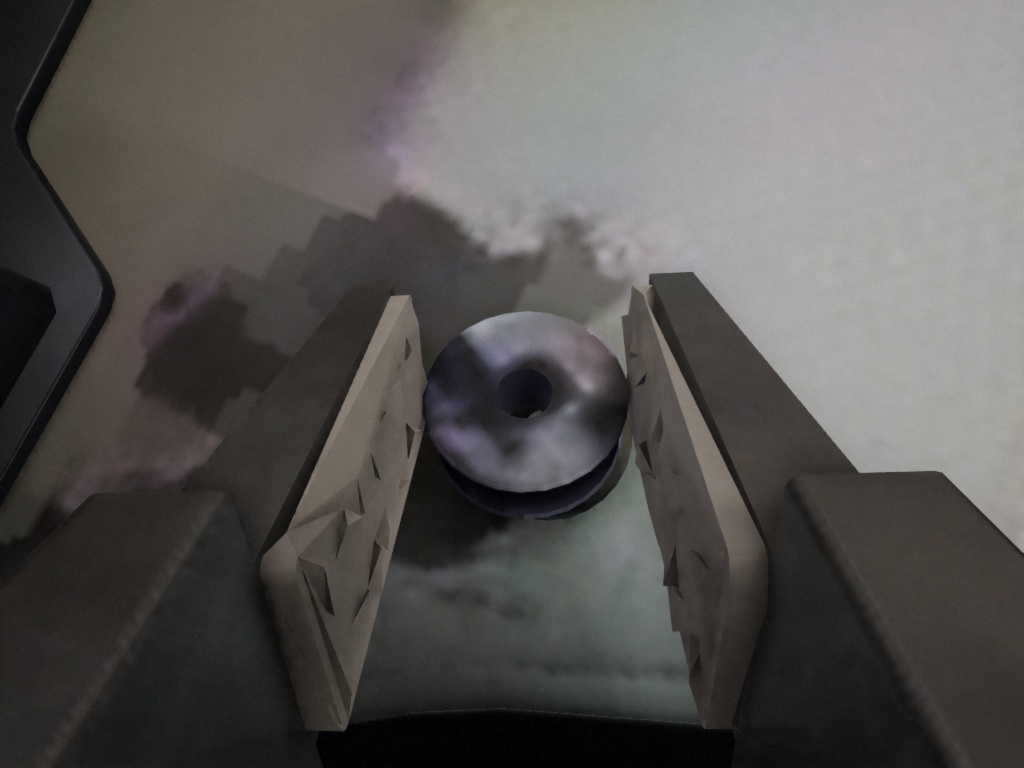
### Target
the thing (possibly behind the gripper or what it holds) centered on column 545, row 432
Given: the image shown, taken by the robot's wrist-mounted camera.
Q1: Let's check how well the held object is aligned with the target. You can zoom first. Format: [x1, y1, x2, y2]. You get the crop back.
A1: [280, 210, 670, 600]
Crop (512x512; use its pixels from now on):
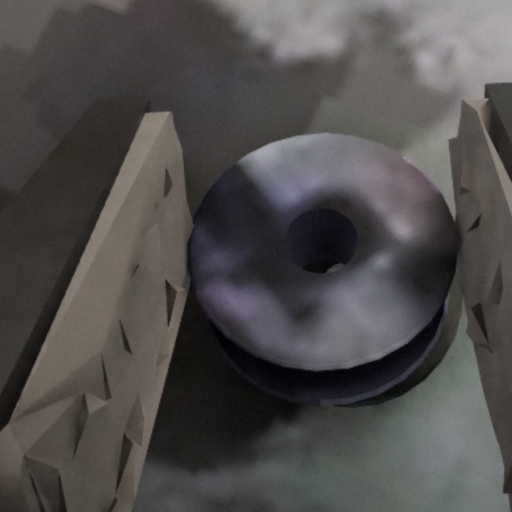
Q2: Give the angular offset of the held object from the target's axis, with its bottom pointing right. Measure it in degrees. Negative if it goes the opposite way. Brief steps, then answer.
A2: Bottom at [325, 288]
10 mm back along its center line: [320, 234]
If it were straight, that would be at [321, 272]
The difference has a component of 1.3 px left
At about 12.61 px/mm, that's 1.3 / 12.61 = 0.1 mm
Its tail end leans asin(0.1 / 10) = 1° that way, so its bottom points right
=> 1
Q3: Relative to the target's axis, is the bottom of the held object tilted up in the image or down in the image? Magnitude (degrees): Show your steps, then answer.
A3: Bottom at [325, 288]
10 mm back along its center line: [320, 234]
If it were straight, that would be at [321, 272]
The difference has a component of 39.0 px up in the image
At about 12.43 px/mm, that's 39.0 / 12.43 = 3.1 mm
Its tail end leans asin(3.1 / 10) = 18° that way, so its bottom points down in the image
=> 18 degrees down
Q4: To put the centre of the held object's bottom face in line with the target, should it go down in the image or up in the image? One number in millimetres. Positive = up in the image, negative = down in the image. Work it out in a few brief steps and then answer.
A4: Bottom at [325, 288], target at [349, 291]
Gap along the axis ≈ 6.1 mm
Pushed straight on, it lands at [327, 297]
Its miss has a component of 5.3 px down in the image
Scale that way ≈ 10.26 px/mm
Offset = 5.3 / 10.26 = 0.5 mm
=> 0.5
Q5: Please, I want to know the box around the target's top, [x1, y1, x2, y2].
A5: [237, 182, 462, 408]
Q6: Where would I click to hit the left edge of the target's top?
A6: [235, 292]
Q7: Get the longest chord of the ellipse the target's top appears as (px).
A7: 228
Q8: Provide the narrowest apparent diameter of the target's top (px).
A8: 222
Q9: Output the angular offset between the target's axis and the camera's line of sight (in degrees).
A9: 7
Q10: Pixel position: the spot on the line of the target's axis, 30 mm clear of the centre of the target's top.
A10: [348, 230]
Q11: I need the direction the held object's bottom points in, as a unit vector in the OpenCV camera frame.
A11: [0.06, 0.50, 0.86]
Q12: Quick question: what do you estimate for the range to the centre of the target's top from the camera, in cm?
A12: 8.4 cm
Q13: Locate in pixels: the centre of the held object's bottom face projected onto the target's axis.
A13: [348, 283]
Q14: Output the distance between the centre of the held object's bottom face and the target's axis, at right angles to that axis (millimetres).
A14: 2.2
